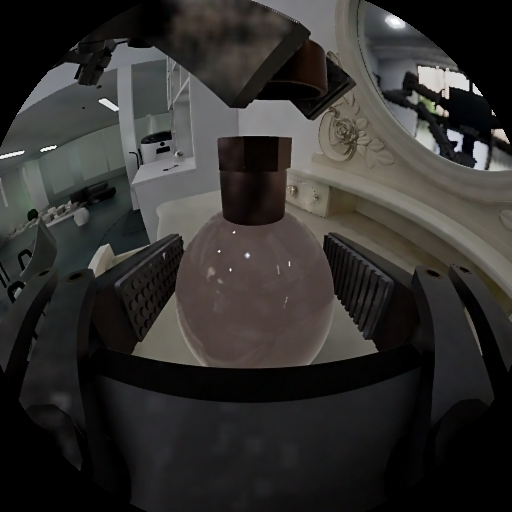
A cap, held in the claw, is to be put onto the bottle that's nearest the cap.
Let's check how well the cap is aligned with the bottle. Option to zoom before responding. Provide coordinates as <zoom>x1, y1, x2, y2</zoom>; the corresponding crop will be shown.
<zoom>160, 0, 360, 200</zoom>
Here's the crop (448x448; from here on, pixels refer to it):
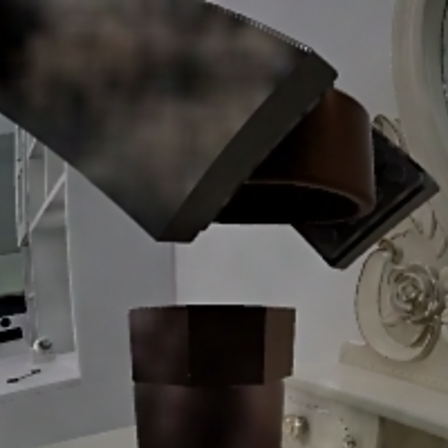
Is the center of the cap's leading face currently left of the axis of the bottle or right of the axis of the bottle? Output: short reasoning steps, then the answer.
Bottom at (262, 207), bottle at (208, 304)
Gap along the axis ≈ 14.3 mm
Pushed straight on, it lands at (261, 305)
Its miss has a component of 53.7 px right
Scale that way ≈ 7.34 px/mm
Offset = 53.7 / 7.34 = 7.3 mm
So: Right
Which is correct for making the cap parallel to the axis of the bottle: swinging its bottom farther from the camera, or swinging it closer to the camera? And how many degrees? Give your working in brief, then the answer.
If it were straight, the cap would be seen about 103° from end-on
It's seen about 103° from end-on
Its tail end leans 103 - 103 = 0°
So: 0°
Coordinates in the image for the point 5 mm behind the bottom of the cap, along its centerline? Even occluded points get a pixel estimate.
(261, 175)
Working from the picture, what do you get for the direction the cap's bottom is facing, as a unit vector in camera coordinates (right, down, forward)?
[0.04, 0.81, 0.58]
